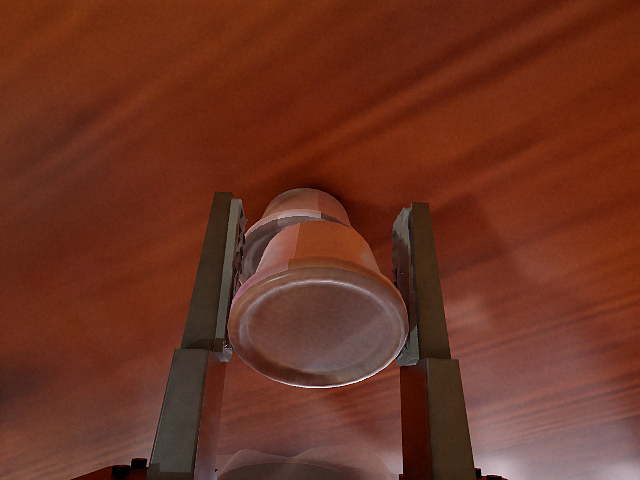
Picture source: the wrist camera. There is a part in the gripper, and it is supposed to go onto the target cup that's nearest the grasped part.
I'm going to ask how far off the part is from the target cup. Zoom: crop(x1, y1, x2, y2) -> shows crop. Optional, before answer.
crop(160, 70, 500, 410)
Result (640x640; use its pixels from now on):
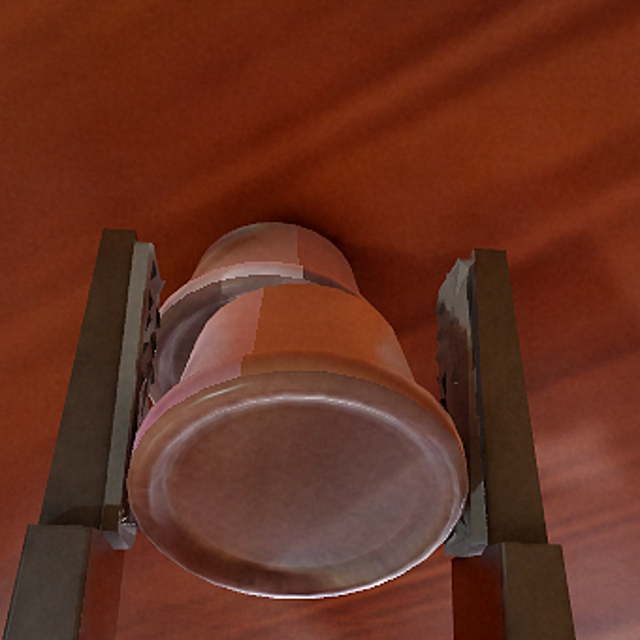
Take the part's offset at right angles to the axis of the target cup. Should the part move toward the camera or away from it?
away
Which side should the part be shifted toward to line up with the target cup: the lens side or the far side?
the far side
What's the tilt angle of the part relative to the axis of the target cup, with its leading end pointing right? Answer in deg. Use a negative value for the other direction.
-1
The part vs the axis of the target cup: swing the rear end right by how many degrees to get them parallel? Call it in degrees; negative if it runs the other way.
-1
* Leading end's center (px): (297, 363)
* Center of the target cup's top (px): (268, 382)
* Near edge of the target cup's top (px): (272, 278)
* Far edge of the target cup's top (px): (265, 467)
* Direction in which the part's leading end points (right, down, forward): [0.00, -0.61, 0.79]
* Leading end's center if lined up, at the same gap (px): (265, 417)
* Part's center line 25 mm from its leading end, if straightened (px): (293, 500)
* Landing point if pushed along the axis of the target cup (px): (298, 328)
